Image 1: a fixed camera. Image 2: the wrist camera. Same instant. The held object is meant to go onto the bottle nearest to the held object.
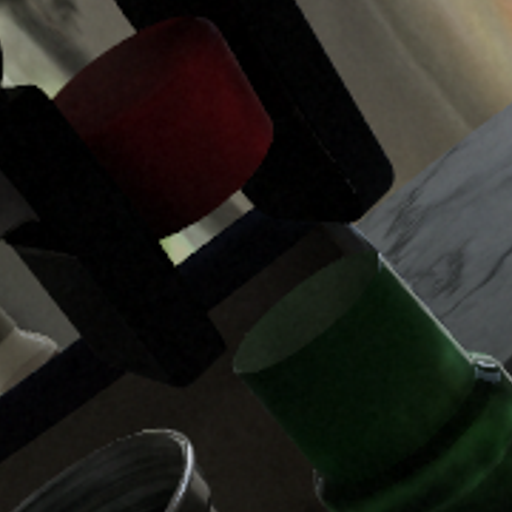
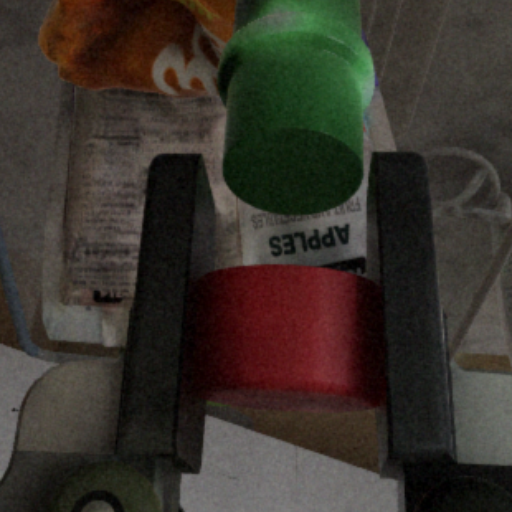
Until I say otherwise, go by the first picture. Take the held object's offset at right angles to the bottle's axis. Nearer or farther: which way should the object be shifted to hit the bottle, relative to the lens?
Nearer
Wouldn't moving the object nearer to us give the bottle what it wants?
Yes
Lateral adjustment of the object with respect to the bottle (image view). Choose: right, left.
Right
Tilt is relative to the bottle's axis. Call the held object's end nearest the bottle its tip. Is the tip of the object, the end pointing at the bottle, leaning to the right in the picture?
No
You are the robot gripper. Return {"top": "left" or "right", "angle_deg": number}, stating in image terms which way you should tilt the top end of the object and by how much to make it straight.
{"top": "left", "angle_deg": 6}
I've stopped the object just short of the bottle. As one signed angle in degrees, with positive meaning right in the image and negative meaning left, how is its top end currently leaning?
6°
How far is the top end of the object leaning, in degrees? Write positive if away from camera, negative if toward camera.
-16°
